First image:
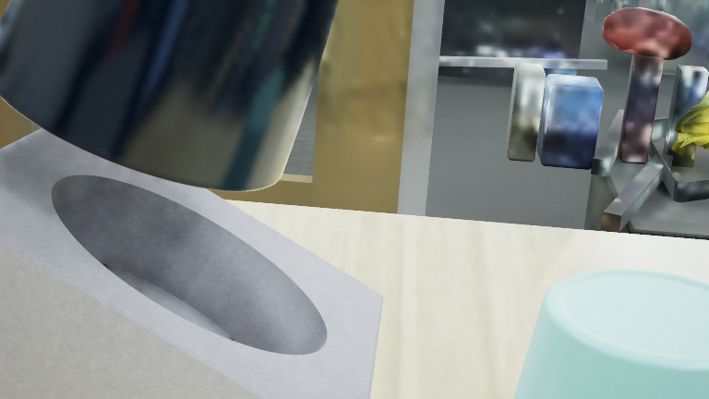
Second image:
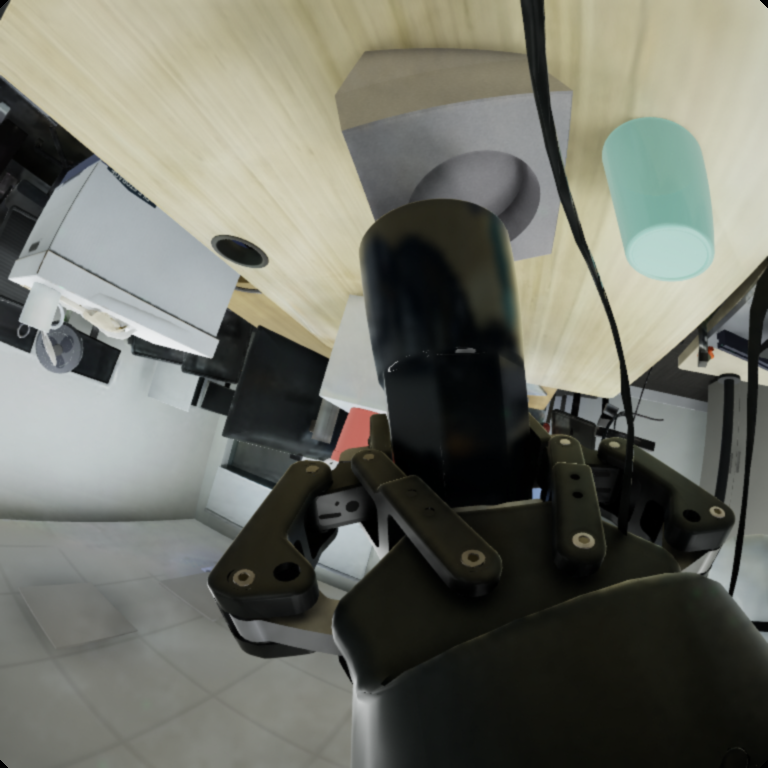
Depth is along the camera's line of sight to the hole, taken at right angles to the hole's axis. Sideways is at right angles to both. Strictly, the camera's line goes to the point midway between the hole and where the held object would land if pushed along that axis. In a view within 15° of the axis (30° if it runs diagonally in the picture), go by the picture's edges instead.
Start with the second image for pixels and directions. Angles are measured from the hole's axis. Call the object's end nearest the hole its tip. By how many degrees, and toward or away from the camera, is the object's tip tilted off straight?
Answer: 2.9 degrees, toward the camera.

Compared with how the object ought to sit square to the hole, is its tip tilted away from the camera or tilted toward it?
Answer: Toward it

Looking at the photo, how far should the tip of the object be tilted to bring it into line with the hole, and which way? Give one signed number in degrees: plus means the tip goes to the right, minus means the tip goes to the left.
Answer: -8.4°

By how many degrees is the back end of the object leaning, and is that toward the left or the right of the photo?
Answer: 8.4°, toward the left.

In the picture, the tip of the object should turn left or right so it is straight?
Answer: left

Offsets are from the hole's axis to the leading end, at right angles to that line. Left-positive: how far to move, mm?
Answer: -29.4 mm
